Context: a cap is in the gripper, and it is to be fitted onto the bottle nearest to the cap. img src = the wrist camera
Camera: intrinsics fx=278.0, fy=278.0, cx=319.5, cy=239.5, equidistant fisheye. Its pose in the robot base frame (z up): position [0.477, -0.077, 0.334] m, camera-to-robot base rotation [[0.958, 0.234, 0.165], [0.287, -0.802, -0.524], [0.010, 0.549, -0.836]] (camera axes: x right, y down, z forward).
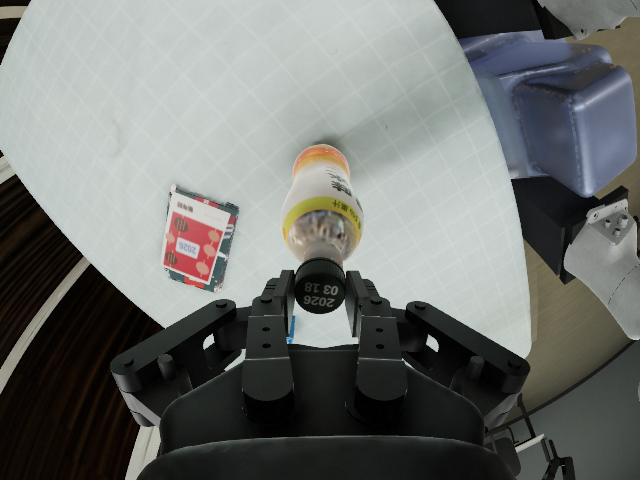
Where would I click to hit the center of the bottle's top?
(323, 273)
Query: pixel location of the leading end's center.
(320, 279)
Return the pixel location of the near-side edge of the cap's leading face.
(319, 256)
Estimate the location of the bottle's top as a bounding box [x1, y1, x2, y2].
[302, 257, 343, 288]
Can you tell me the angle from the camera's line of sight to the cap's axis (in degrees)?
32 degrees
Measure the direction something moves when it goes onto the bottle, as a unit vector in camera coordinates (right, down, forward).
[-0.01, -0.55, 0.84]
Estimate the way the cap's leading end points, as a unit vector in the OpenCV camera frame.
[0.00, -0.41, 0.91]
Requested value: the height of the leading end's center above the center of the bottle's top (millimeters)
5.3 mm
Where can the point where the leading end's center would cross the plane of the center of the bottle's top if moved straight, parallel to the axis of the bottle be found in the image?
(319, 273)
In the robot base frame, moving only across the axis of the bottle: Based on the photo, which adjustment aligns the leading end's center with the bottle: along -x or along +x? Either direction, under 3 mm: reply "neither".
neither
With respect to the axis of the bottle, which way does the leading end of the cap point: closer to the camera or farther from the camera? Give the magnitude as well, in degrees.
farther, 9 degrees
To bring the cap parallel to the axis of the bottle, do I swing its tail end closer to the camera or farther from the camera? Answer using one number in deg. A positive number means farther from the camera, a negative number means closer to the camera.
9
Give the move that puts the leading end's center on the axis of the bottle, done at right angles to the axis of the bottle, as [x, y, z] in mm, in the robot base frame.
[1.9, 0.6, 0.0]
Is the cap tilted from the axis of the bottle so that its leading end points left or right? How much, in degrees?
0 degrees
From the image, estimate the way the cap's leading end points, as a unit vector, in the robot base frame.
[0.05, -0.15, -0.99]
